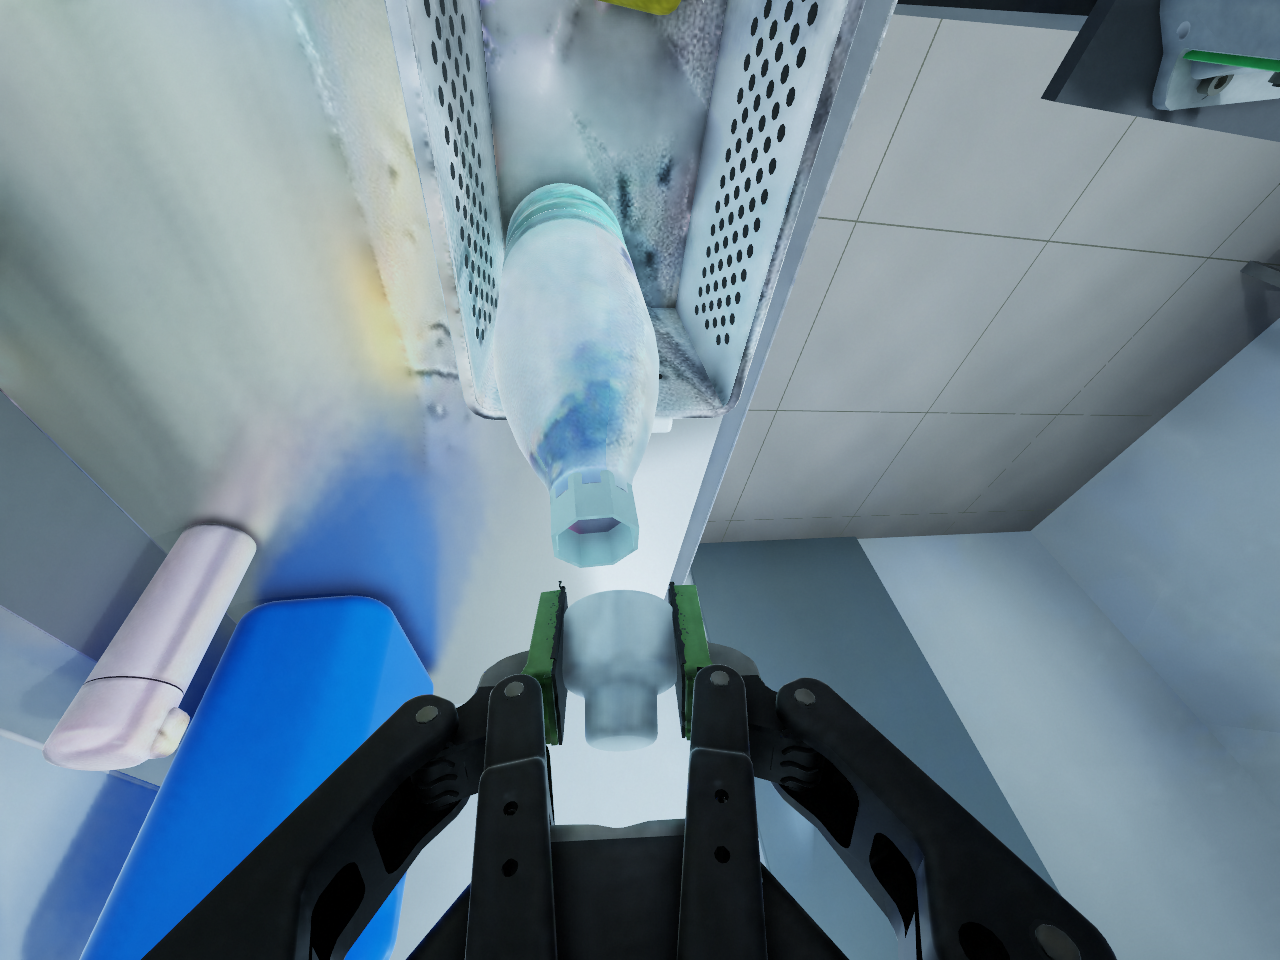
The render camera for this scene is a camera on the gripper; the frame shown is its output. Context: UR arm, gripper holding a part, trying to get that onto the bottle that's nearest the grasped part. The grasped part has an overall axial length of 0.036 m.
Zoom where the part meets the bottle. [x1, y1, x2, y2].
[440, 400, 760, 720]
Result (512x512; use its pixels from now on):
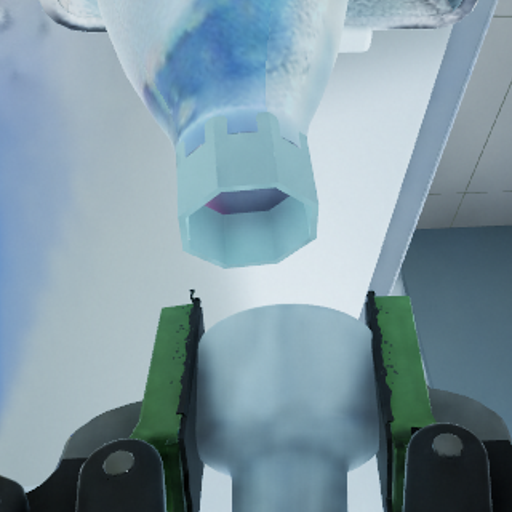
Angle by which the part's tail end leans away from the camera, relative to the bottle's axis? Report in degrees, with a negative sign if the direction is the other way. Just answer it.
1
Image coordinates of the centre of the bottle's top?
[249, 228]
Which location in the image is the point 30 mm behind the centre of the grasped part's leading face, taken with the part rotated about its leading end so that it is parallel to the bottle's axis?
[308, 507]
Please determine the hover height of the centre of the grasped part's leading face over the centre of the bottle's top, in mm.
19 mm
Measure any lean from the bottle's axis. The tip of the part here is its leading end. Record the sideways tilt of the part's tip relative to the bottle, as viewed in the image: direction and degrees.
Right, 6°
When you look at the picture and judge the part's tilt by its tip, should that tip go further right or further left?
The tip should go further left.
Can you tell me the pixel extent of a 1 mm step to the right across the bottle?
5.1
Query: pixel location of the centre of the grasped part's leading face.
[287, 344]
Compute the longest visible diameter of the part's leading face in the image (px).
177 px
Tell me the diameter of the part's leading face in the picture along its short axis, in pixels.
82 px
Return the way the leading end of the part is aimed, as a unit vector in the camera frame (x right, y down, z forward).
[-0.04, -0.74, 0.67]
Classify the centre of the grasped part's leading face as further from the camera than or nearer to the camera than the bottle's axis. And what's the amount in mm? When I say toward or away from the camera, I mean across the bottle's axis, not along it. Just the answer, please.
further, 14 mm
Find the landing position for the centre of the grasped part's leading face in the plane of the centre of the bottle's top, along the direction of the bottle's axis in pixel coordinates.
[277, 263]
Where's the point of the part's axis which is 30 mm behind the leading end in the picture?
[290, 510]
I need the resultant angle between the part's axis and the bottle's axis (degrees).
6 deg
